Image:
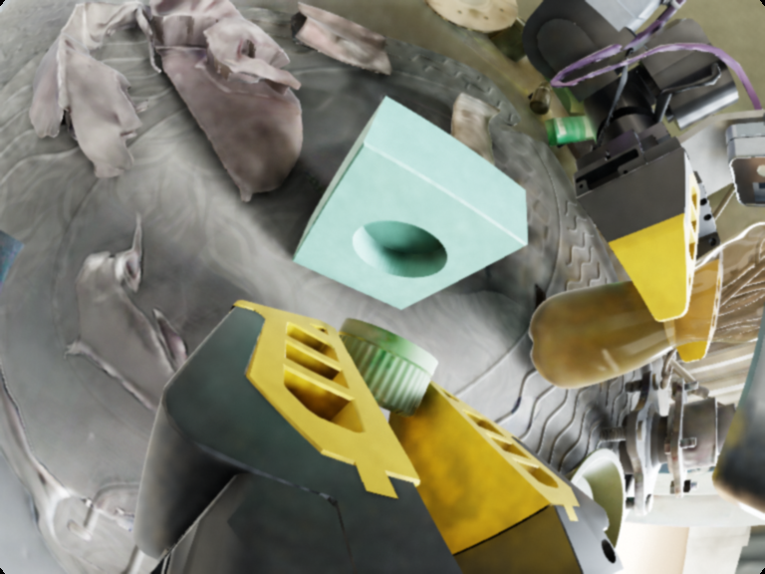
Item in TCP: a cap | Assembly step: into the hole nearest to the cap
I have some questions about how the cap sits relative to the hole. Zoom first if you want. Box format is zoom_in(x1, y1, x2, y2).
zoom_in(270, 190, 550, 470)
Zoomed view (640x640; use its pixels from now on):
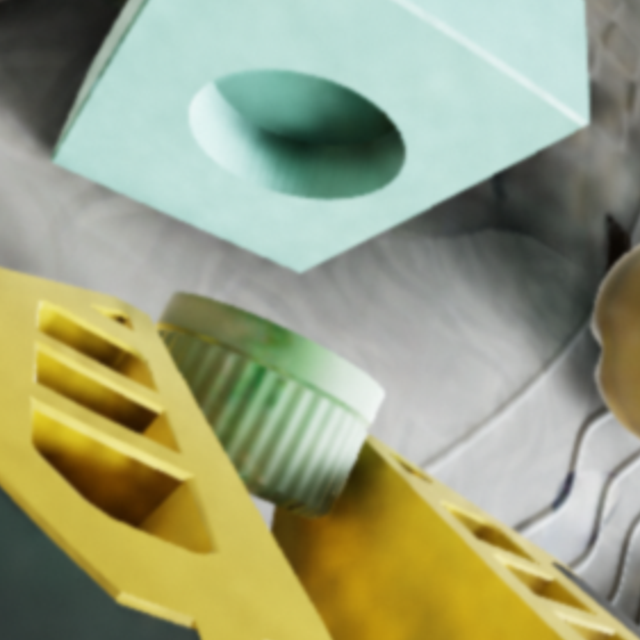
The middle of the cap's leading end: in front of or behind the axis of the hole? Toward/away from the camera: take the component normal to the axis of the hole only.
Behind
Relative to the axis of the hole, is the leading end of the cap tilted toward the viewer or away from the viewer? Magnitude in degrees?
8° toward
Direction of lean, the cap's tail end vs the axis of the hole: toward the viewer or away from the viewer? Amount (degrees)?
8° away
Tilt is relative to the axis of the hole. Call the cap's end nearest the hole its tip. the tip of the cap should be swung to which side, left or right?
left
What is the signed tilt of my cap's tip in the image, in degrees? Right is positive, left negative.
12°
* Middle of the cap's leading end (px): (275, 348)
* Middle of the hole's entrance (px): (295, 141)
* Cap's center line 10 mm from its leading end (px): (239, 422)
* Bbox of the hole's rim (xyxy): [189, 69, 405, 199]
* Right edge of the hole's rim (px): (402, 167)
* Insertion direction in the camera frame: [0.23, -0.86, 0.45]
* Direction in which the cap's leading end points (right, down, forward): [0.43, -0.85, 0.31]
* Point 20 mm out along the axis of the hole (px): (262, 273)
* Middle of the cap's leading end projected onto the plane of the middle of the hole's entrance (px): (320, 154)
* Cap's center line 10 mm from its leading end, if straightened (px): (256, 426)
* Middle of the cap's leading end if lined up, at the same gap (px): (246, 337)
